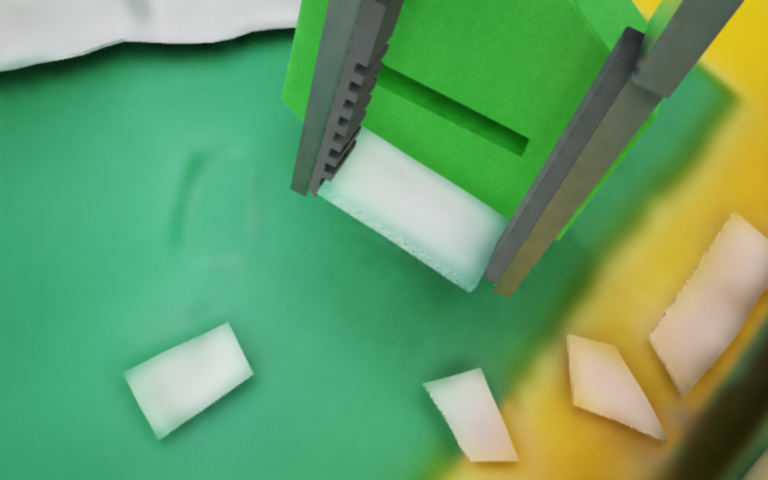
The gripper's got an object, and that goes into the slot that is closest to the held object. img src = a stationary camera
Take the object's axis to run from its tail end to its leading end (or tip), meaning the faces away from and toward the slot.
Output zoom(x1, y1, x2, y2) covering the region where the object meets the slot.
zoom(290, 60, 650, 420)
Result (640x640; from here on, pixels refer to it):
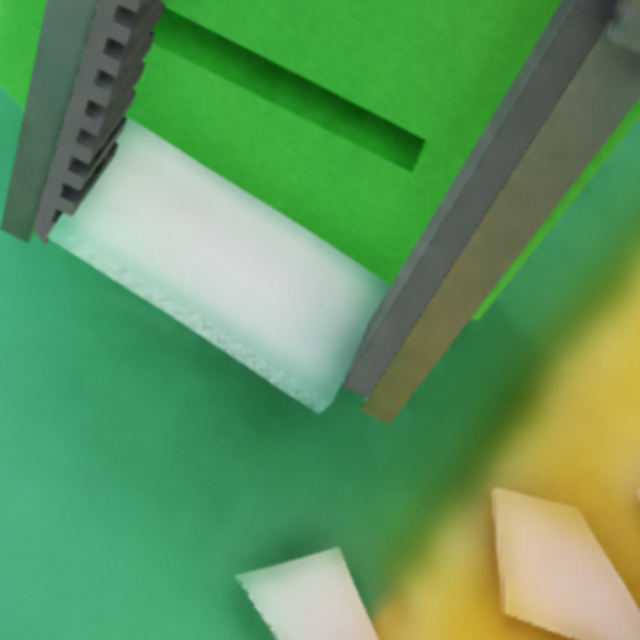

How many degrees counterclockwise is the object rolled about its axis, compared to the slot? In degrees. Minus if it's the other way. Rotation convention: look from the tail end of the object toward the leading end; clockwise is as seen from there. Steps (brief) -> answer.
Across its leading end, its midline runs from (125, 117) to (384, 290)
Matched to the slot, that would run from (117, 134) to (396, 275)
So it's rolled about 10° clockwise
Answer: -10

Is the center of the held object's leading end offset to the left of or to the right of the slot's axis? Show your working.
Leading end at (256, 204), slot at (279, 85)
Gap along the axis ≈ 20.9 mm
Pushed straight in, it lands at (311, 100)
Its miss has a component of 34.7 px right
Scale that way ≈ 7.69 px/mm
Offset = 34.7 / 7.69 = 4.5 mm
Answer: right

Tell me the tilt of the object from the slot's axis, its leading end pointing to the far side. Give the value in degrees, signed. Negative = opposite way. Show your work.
If it were straight, the object would be seen about 47° from end-on
It's seen about 46° from end-on
Its tail end leans 47 - 46 = 1° to the near side, so its leading end points to the far side
Answer: 1

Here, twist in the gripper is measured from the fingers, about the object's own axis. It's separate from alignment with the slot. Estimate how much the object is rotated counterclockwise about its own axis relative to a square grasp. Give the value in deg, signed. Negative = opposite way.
-11

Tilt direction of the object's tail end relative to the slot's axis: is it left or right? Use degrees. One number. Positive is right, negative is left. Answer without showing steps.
0

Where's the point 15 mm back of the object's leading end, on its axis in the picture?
(212, 289)

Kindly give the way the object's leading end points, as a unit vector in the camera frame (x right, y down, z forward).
[0.37, -0.69, 0.62]

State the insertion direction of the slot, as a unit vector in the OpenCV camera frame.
[0.38, -0.70, 0.60]
